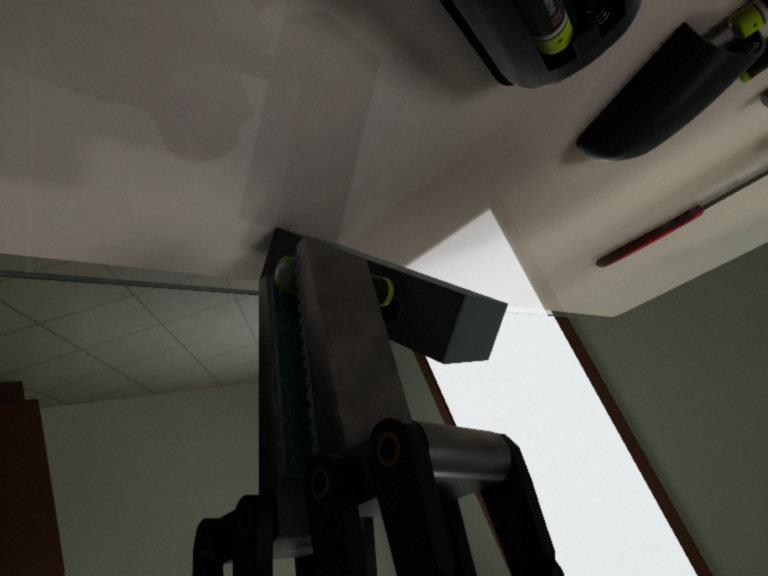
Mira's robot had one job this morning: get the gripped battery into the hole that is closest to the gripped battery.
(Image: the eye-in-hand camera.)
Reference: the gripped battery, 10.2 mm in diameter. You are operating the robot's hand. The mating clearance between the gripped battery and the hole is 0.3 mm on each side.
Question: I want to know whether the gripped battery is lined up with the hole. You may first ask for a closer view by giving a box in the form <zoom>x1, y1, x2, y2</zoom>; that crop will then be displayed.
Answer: <zoom>340, 230, 440, 330</zoom>
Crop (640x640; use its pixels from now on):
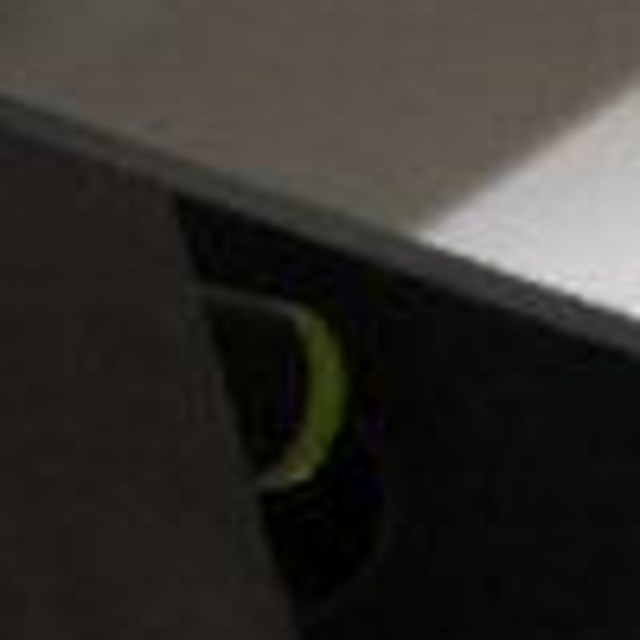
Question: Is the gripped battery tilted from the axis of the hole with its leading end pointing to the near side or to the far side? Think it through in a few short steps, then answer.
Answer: Leading end at [281, 398]
10 mm back along its center line: [153, 374]
If it were straight, that would be at [182, 382]
The difference has a component of 32.3 px to the far side
At about 15.59 px/mm, that's 32.3 / 15.59 = 2.1 mm
Its rear end leans asin(2.1 / 10) = 12° that way, so its leading end points to the near side
So: near side
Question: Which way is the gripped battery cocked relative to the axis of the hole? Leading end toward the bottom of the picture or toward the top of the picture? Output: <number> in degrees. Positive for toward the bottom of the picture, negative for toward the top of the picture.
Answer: +1
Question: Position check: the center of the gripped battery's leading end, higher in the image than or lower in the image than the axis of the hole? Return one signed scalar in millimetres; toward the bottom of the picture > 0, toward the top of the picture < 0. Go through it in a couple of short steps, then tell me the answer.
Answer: Leading end at [281, 398], hole at [298, 508]
Gap along the axis ≈ 3.3 mm
Pushed straight in, it lands at [312, 403]
Its miss has a component of 106.5 px toward the top of the picture
Scale that way ≈ 17.75 px/mm
Offset = 106.5 / 17.75 = 6.0 mm
So: -6.0
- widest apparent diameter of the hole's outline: 195 px
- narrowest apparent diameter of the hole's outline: 164 px
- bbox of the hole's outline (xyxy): [216, 412, 382, 605]
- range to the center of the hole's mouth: 17.9 cm
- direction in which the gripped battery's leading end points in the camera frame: [0.69, 0.13, 0.72]
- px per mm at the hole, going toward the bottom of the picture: 17.8
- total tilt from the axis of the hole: 12 deg
